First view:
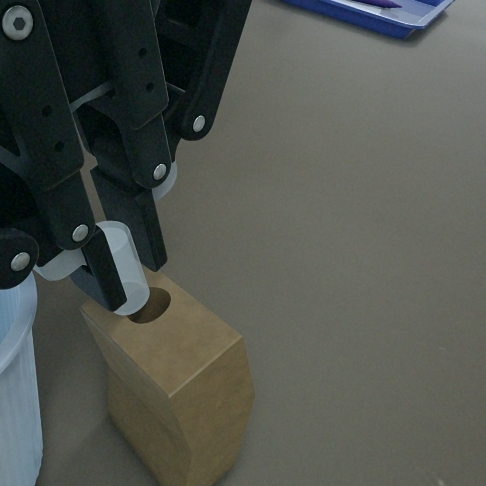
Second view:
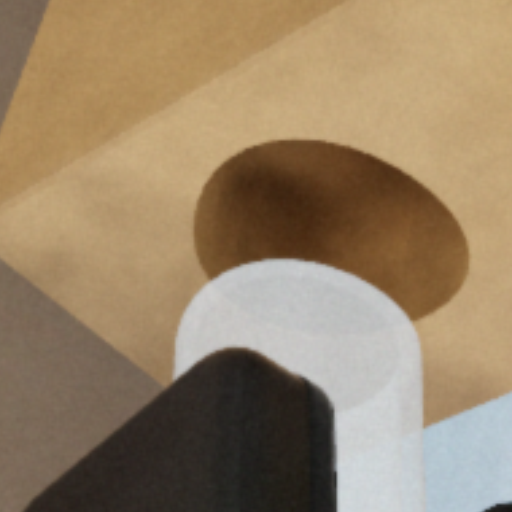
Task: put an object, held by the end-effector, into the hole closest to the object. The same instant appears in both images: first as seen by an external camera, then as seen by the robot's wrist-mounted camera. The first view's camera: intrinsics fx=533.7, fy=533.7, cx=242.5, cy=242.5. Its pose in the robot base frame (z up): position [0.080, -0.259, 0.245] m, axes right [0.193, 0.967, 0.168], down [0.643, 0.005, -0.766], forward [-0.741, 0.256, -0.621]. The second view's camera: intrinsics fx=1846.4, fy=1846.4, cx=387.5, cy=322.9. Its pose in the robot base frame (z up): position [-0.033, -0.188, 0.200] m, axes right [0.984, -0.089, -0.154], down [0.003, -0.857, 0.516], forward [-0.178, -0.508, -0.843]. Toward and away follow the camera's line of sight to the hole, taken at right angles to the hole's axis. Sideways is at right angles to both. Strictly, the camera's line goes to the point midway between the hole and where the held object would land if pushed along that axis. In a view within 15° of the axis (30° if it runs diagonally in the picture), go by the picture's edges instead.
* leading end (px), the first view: [127, 296]
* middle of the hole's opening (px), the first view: [146, 304]
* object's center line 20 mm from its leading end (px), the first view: [116, 263]
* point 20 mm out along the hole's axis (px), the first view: [132, 266]
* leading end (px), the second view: [294, 350]
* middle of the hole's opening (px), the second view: [326, 244]
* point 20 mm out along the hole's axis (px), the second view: [275, 503]
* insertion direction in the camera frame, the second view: [0.12, -0.75, 0.65]
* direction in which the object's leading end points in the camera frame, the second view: [-0.03, -0.69, 0.72]
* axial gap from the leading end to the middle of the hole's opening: 3.6 mm
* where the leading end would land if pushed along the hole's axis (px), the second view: [302, 309]
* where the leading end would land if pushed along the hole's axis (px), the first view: [130, 302]
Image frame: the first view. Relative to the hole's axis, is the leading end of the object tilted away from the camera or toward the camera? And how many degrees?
10° away
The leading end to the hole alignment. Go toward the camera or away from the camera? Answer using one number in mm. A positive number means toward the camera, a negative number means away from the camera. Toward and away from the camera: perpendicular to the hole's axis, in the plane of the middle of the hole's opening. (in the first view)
3.8
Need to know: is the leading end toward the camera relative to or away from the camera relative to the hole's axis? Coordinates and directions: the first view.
away
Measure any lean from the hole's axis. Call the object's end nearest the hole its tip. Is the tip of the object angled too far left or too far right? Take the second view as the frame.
Too far left
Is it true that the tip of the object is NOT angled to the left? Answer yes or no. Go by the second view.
no
